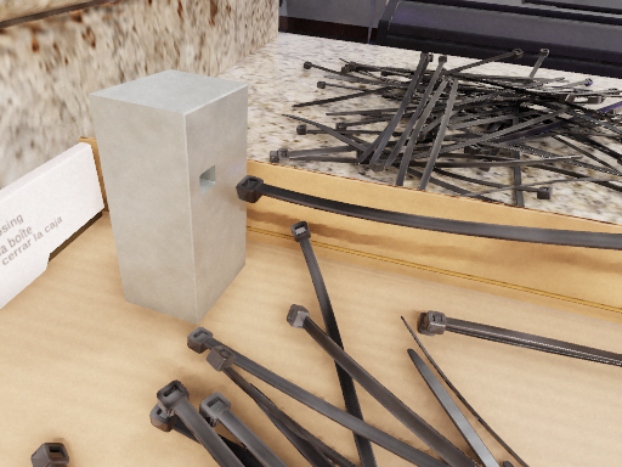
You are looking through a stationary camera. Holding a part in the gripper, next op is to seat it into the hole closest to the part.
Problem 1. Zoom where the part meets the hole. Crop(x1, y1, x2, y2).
crop(160, 130, 330, 300)
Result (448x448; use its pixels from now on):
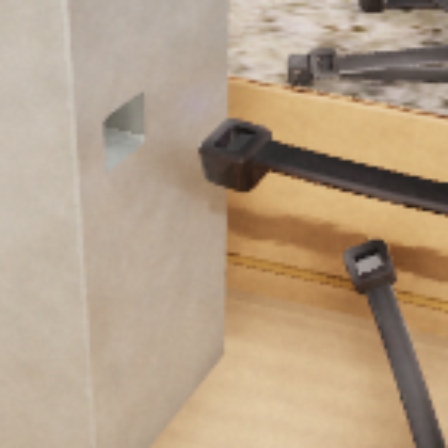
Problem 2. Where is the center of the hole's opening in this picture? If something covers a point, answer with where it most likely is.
(125, 131)
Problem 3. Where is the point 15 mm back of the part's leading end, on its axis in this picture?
(323, 163)
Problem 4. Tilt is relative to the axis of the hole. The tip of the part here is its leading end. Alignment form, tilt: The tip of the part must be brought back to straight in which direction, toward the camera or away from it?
The tip must be brought back 4° toward the camera.
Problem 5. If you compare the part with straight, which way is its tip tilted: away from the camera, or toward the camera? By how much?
Away from the camera, 4 degrees
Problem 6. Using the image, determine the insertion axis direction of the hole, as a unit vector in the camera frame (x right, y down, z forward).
[-0.95, -0.24, 0.22]
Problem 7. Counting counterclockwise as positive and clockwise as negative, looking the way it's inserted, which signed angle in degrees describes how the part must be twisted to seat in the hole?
-14°
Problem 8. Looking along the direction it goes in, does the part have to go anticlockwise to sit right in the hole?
No
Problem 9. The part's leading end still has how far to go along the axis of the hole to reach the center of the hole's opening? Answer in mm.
11 mm
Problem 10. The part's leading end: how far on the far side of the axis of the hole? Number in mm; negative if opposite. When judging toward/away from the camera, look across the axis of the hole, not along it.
0
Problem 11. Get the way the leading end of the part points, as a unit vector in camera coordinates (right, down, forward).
[-0.94, -0.15, 0.29]
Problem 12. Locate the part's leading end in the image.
(209, 149)
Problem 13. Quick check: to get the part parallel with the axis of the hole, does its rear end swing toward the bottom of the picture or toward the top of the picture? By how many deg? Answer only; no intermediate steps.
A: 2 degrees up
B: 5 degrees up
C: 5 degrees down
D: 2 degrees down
C
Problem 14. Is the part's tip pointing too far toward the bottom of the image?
Yes
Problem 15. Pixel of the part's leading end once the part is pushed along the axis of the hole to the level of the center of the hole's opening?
(126, 129)
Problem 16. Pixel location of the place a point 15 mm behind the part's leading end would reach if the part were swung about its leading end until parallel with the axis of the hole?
(324, 176)
